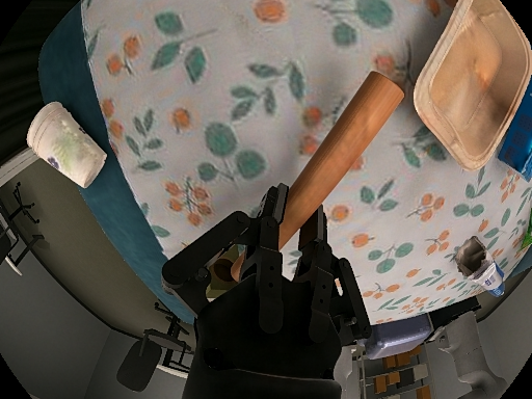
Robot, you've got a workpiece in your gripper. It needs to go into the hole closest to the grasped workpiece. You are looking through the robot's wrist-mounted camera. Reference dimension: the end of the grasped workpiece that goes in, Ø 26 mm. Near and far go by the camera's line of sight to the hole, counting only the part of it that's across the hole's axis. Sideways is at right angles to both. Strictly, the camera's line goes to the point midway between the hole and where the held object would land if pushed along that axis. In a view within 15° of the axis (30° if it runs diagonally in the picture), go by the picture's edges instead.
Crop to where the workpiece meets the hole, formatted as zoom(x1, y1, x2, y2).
zoom(170, 230, 280, 340)
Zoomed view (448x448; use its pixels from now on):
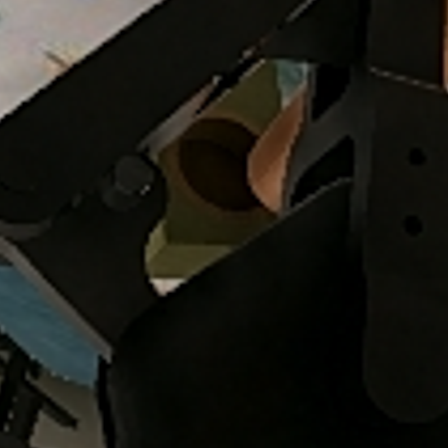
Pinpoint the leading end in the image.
(289, 179)
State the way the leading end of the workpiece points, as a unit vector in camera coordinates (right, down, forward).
[-0.46, 0.70, 0.55]
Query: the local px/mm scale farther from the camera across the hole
2.9
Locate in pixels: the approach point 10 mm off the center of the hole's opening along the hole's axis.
(242, 146)
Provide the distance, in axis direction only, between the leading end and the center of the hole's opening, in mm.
9
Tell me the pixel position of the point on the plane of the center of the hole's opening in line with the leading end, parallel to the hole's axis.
(274, 194)
